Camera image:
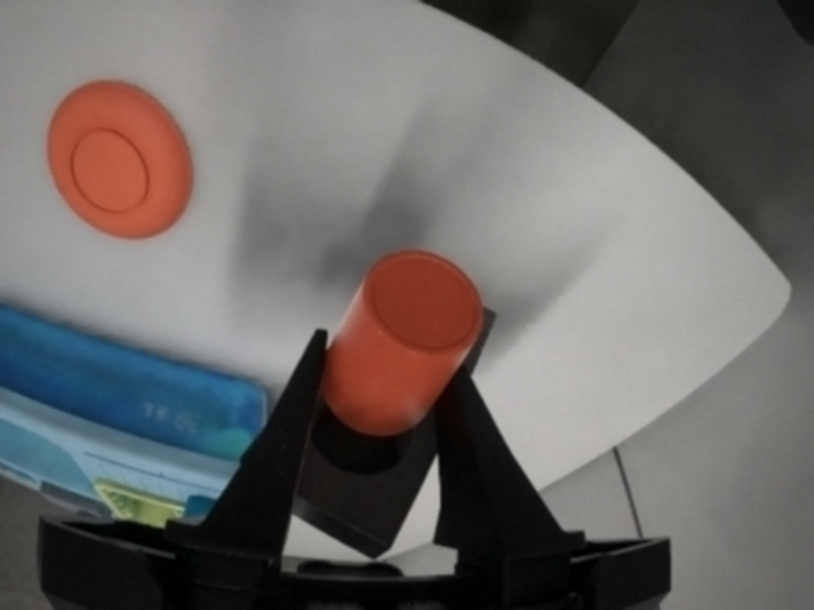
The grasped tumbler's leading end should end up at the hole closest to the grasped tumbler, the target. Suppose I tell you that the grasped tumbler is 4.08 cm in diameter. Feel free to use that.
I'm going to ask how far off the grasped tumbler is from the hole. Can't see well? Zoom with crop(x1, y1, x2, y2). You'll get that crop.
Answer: crop(180, 200, 590, 610)
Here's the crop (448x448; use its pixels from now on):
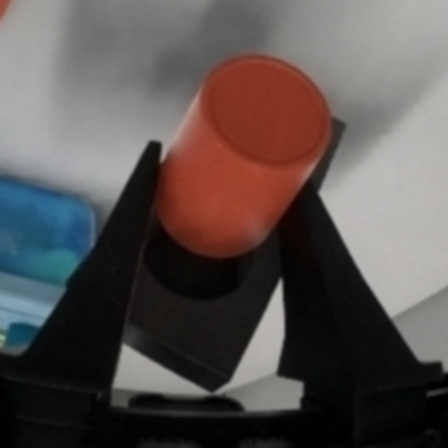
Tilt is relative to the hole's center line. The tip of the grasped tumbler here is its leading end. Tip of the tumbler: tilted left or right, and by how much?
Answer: Left by 4°
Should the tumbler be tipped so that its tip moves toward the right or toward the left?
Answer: Its tip should move toward the right.
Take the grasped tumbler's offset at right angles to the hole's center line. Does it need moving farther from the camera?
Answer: No.
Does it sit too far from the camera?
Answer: Yes.
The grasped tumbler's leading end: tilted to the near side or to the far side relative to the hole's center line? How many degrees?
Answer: 11° to the far side
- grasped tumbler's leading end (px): (217, 196)
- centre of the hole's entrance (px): (198, 246)
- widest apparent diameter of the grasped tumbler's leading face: 127 px
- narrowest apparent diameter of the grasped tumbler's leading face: 114 px
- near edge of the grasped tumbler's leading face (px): (194, 252)
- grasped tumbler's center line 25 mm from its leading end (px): (237, 163)
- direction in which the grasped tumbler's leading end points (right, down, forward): [-0.27, 0.52, 0.81]
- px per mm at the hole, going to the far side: 2.4
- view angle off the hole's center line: 29°
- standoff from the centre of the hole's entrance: 27 mm
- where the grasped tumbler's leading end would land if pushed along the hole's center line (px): (202, 235)
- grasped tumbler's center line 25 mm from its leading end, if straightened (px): (236, 147)
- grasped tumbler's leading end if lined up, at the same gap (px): (213, 208)
